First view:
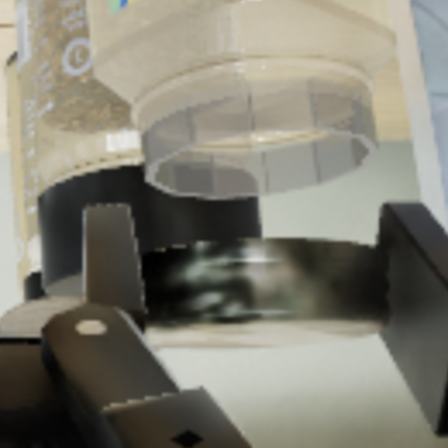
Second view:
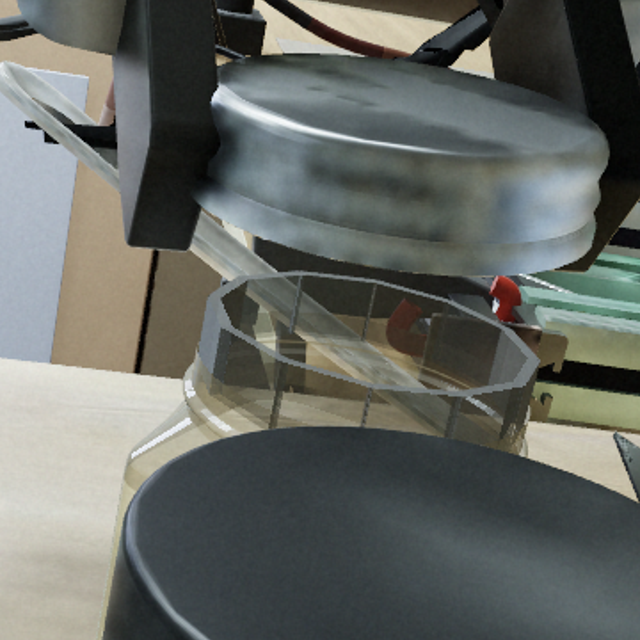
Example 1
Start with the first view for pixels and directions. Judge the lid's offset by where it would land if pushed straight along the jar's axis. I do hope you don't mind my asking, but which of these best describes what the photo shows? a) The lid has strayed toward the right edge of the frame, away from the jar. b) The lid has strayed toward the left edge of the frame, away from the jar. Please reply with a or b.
b
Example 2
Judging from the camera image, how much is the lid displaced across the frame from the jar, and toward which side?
3.1 mm toward the left
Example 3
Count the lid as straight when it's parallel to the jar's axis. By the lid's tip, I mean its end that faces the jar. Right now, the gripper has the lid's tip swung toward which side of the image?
Right
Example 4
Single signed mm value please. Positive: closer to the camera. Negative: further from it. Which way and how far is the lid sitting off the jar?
-2.7
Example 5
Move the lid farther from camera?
No
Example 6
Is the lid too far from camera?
Yes
